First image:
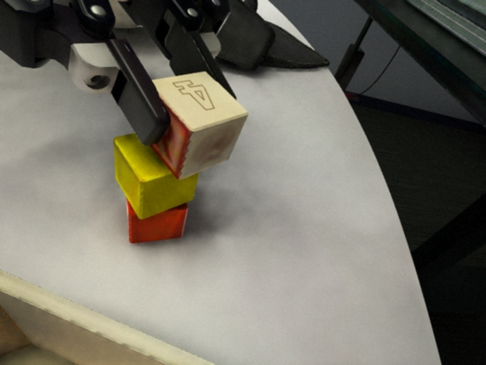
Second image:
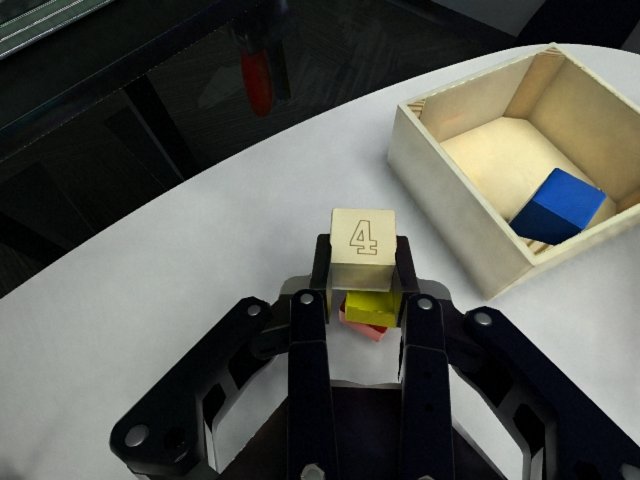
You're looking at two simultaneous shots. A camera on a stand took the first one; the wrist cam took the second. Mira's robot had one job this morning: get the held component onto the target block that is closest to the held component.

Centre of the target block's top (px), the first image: (158, 149)
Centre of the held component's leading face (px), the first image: (186, 147)
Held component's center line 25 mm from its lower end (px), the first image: (198, 104)
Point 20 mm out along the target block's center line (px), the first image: (160, 113)
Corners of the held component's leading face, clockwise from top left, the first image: (139, 135), (192, 119), (229, 159), (178, 182)
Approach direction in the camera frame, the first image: [-0.25, 0.67, 0.70]
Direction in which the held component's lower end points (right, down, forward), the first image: [-0.33, 0.61, 0.72]
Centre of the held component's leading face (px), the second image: (360, 264)
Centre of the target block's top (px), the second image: (378, 282)
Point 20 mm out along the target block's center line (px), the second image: (382, 268)
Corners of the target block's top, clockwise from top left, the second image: (353, 252), (410, 260), (406, 316), (344, 307)
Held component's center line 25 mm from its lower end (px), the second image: (362, 238)
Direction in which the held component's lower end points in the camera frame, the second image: [0.06, 0.54, 0.84]
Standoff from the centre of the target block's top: 4 mm
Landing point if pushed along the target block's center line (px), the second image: (360, 267)
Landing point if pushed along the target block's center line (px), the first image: (185, 153)
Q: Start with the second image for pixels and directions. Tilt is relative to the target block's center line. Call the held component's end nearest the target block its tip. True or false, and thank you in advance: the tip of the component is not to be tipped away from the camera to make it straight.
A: False
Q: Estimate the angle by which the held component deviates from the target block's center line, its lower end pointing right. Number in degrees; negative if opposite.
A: 2
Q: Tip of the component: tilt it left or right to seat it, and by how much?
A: Left by 2°
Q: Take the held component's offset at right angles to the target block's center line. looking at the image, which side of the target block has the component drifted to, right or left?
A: left
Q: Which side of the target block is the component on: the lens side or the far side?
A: the far side
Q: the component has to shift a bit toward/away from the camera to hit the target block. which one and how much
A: toward, 6 mm
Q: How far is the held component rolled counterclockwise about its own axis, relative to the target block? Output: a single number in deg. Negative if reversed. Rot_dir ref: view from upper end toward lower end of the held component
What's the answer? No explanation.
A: 6
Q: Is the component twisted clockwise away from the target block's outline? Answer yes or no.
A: No
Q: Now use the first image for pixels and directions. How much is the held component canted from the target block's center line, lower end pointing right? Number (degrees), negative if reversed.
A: -4
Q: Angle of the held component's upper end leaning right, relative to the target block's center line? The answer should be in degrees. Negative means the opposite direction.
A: 4
